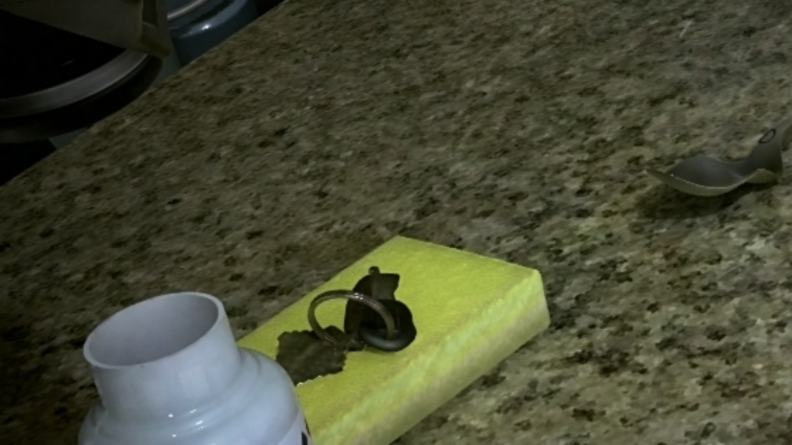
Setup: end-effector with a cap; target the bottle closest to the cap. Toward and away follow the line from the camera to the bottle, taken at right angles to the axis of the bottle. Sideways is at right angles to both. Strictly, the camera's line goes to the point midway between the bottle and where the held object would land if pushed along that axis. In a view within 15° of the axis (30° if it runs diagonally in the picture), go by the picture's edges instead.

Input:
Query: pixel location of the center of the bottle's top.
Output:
(153, 329)
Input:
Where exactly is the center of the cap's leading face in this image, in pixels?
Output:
(65, 89)
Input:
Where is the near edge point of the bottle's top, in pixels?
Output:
(165, 360)
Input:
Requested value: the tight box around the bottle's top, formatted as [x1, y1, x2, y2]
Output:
[83, 291, 224, 369]
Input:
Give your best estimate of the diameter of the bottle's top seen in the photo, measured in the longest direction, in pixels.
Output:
149 px
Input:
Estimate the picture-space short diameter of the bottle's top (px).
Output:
64 px
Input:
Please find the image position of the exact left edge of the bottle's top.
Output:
(82, 354)
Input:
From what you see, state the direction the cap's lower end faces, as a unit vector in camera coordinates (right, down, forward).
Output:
[0.20, 0.80, 0.56]
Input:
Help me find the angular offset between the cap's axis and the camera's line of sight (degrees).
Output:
67°
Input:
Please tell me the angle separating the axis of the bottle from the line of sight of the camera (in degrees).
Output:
64°
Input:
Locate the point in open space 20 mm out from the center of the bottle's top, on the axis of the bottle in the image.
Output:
(124, 250)
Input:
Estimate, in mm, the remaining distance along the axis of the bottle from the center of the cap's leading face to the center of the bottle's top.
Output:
61.4 mm
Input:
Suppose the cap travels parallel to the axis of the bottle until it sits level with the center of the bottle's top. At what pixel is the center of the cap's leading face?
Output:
(161, 351)
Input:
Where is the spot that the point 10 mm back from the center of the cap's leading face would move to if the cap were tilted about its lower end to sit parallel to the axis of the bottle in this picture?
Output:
(47, 42)
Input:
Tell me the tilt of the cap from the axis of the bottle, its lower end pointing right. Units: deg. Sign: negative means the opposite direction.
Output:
2
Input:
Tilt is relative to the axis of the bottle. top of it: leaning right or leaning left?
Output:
left
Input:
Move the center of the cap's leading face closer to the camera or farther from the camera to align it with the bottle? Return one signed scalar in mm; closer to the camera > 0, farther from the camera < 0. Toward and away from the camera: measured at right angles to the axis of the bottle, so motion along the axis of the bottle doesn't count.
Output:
-11.7
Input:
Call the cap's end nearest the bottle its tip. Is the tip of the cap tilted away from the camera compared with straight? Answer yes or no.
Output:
yes
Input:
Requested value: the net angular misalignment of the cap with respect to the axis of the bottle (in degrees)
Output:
6°
